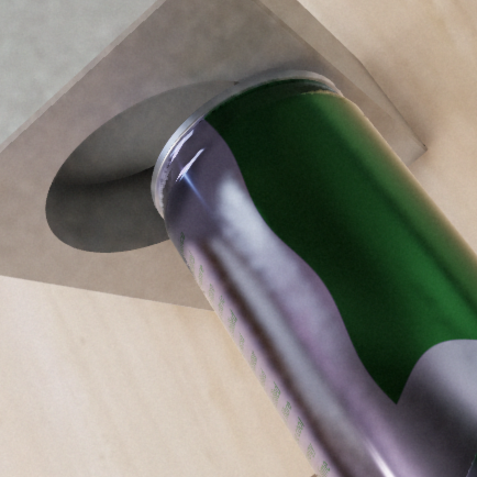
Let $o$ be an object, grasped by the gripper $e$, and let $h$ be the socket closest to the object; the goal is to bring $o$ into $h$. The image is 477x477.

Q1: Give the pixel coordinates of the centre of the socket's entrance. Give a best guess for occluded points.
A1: [171, 172]
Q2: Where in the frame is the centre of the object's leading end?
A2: [252, 153]
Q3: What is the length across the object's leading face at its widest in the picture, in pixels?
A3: 217
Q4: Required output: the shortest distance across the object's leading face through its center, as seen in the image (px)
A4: 123
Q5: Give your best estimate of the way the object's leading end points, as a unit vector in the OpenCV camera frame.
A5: [-0.56, -0.72, 0.40]
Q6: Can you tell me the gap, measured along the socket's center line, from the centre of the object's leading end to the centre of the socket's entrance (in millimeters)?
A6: 2.5
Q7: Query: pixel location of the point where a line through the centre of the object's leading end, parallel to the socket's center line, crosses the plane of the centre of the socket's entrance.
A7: [247, 145]
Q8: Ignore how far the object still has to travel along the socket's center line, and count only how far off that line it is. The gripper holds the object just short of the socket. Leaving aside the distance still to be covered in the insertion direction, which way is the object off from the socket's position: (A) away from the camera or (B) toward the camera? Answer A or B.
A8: A
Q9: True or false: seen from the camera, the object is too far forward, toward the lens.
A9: False
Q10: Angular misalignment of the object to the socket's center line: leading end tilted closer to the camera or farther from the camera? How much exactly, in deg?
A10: 4 deg farther
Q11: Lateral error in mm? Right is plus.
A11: 17.8 mm
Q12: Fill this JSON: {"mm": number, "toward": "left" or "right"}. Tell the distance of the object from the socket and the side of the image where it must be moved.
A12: {"mm": 17.8, "toward": "left"}
